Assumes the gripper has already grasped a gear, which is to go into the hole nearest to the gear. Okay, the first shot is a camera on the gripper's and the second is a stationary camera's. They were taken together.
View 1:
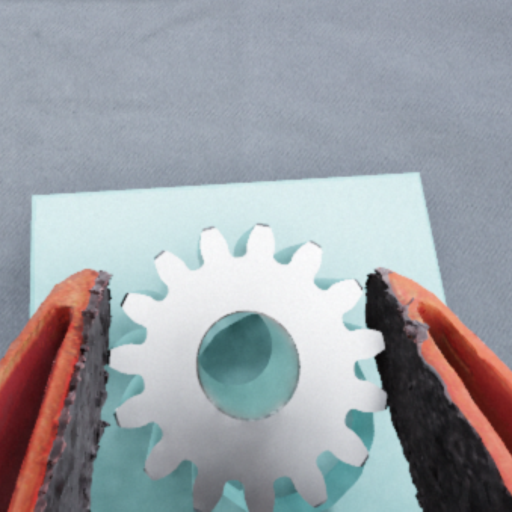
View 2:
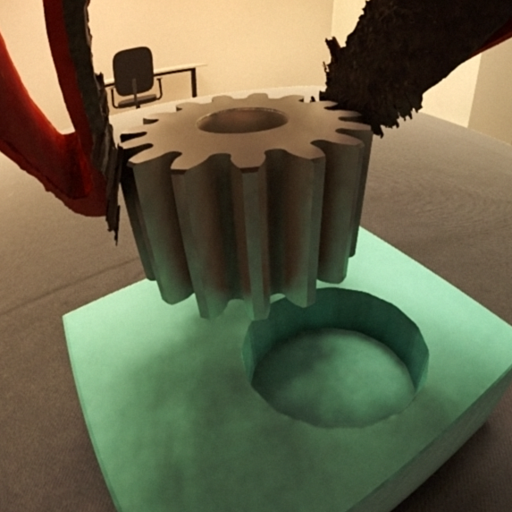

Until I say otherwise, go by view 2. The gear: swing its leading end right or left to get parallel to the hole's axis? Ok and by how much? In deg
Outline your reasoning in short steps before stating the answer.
Leading end at [248, 244]
20 mm back along its center line: [243, 149]
If it were straight, that would be at [242, 147]
The difference has a component of 2.0 px right
At about 5.74 px/mm, that's 2.0 / 5.74 = 0.3 mm
Its back end leans asin(0.3 / 20) = 1° that way, so its leading end points left
Answer: Right, 1°
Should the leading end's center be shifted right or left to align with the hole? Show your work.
Leading end at [248, 244], hole at [336, 345]
Gap along the axis ≈ 22.8 mm
Pushed straight in, it lands at [257, 326]
Its miss has a component of 79.0 px left
Scale that way ≈ 4.3 px/mm
Offset = 79.0 / 4.3 = 18.4 mm
Answer: Right
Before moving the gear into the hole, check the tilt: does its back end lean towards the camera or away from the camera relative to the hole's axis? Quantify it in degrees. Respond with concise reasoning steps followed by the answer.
If it were straight, the gear would be seen about 59° from end-on
It's seen about 55° from end-on
Its back end leans 59 - 55 = 4° towards the camera, so its leading end points away from the camera
Answer: Towards, 4°
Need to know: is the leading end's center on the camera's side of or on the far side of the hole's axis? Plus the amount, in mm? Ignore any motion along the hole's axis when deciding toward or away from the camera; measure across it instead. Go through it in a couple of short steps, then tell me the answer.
View 2: leading end at [248, 244], hole at [336, 345]
View 1: leading end at [233, 344], hole at [279, 410]
Let g be the gap along the axis, d the offset away from view 2's camera, and s the offset to the right in view 2
s ≈ -18.4 mm
In view 2 it looks 18.3 mm out along the axis: 0.68 g + 0.72 d + 0.12 s = 18.3
In view 1 it looks -4.0 mm across the axis (down is positive): -0.99 d - 0.14 s = -4.0
Solving: g = 23.1 mm, d = 6.6 mm
Answer: Far side, 6.6 mm
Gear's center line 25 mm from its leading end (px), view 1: [247, 363]
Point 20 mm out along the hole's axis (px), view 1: [299, 426]
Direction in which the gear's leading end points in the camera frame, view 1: [0.02, 0.23, 0.97]
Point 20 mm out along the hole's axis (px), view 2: [342, 273]
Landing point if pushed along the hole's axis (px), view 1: [222, 340]
